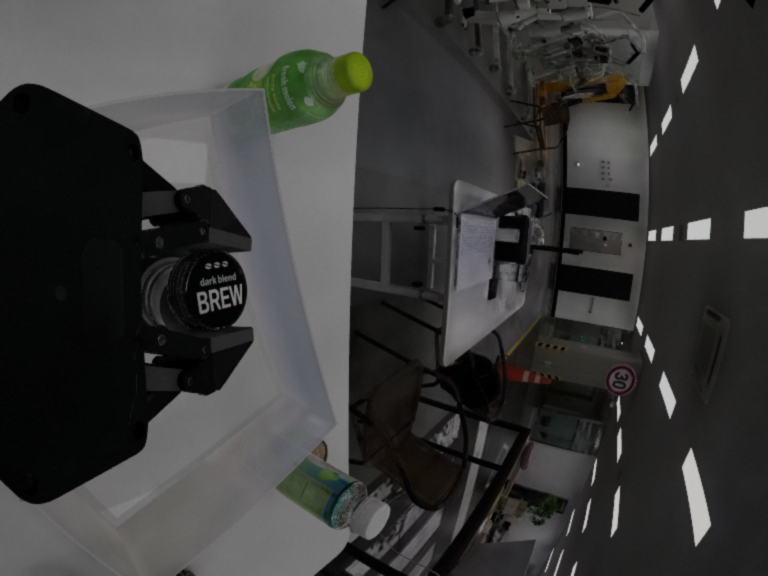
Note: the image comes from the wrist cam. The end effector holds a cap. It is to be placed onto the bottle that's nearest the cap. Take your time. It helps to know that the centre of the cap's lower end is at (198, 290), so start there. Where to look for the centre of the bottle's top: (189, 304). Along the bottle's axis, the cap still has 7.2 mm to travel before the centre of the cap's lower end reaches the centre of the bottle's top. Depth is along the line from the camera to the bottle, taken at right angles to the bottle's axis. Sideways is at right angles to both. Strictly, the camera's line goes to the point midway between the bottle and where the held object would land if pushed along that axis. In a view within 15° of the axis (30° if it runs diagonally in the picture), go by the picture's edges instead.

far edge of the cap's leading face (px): (226, 303)
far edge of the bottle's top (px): (215, 314)
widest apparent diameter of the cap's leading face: 78 px
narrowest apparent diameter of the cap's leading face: 63 px
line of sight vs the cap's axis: 31.7°
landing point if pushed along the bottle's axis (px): (192, 288)
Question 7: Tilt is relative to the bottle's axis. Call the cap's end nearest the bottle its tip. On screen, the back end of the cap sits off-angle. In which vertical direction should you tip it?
Down
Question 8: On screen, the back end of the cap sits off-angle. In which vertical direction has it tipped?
Up
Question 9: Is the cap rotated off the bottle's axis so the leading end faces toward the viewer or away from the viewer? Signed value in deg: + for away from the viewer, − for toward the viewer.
-2.7
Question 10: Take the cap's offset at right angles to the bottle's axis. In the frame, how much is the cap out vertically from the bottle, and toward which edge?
8 mm, toward the top edge
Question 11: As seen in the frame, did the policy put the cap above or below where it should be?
Above
